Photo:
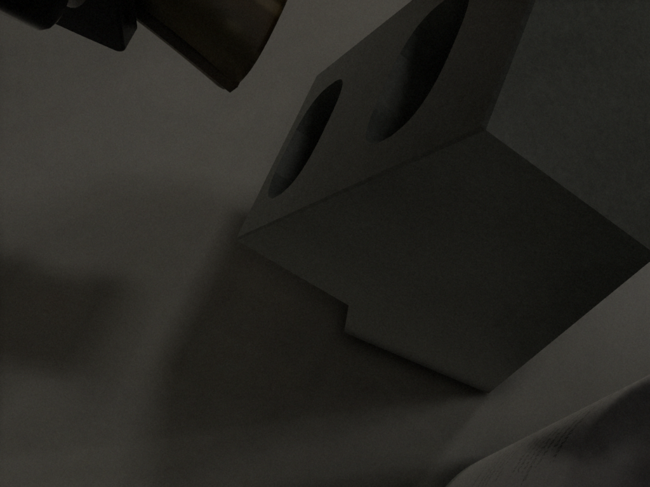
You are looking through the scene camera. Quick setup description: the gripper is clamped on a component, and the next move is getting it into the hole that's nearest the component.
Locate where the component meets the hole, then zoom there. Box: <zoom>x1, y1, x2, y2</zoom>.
<zoom>130, 0, 520, 390</zoom>
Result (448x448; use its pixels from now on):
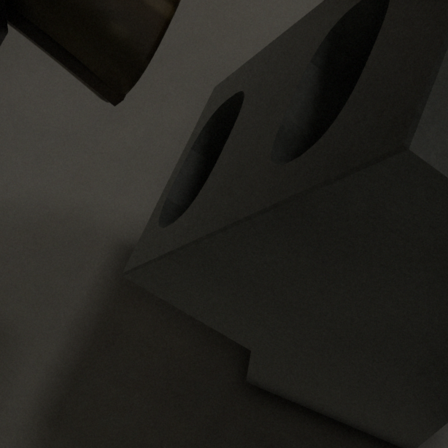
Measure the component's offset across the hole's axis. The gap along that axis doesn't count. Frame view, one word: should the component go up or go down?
down
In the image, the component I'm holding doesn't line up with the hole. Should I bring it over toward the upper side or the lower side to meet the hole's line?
lower
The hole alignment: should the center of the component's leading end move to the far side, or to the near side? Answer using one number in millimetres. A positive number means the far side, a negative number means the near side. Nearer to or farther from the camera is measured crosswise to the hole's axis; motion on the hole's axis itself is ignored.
10.3
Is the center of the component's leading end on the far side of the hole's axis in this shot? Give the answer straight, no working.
no
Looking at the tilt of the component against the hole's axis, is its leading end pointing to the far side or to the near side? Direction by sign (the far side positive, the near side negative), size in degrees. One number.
4
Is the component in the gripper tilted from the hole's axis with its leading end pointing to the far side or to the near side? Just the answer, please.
far side
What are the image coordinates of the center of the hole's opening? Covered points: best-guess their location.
(200, 159)
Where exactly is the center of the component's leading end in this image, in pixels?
(150, 43)
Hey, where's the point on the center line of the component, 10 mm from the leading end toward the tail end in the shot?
(112, 16)
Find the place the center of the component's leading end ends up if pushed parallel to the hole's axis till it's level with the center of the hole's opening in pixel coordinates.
(245, 109)
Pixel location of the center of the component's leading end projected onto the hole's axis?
(109, 99)
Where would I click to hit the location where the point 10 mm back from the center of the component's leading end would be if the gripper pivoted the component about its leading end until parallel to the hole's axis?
(111, 16)
